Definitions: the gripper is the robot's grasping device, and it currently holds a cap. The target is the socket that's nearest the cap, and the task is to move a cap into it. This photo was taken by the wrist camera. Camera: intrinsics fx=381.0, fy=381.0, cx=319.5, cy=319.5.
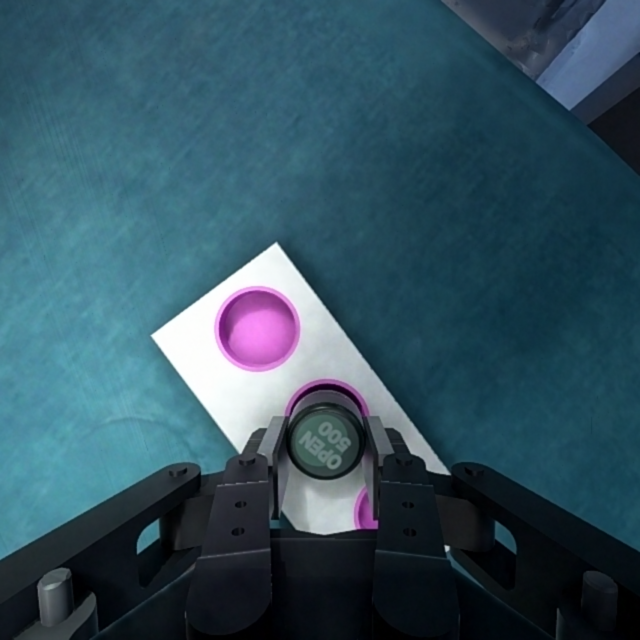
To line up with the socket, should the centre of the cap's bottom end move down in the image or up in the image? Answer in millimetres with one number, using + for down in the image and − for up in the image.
-0.2
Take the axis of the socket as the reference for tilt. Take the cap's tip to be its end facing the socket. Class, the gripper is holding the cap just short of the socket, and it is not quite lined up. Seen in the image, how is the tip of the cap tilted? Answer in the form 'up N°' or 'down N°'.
up 5°
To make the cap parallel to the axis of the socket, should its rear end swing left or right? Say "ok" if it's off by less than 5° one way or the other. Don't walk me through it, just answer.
ok
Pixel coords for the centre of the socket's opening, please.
(327, 422)
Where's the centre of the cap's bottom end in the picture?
(326, 424)
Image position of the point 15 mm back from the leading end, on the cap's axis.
(325, 439)
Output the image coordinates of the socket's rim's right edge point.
(365, 421)
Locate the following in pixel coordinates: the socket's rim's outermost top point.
(327, 383)
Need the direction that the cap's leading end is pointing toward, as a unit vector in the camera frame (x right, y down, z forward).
[0.02, -0.09, 1.00]
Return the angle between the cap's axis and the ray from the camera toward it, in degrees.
21°
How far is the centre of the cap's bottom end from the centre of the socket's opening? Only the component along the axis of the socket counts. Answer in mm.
Hard to tell from nearly end-on: probably 0 to 10 mm. A side view would settle it.
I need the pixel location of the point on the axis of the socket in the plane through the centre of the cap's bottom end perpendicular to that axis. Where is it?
(327, 424)
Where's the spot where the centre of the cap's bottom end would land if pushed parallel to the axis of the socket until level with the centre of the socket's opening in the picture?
(326, 422)
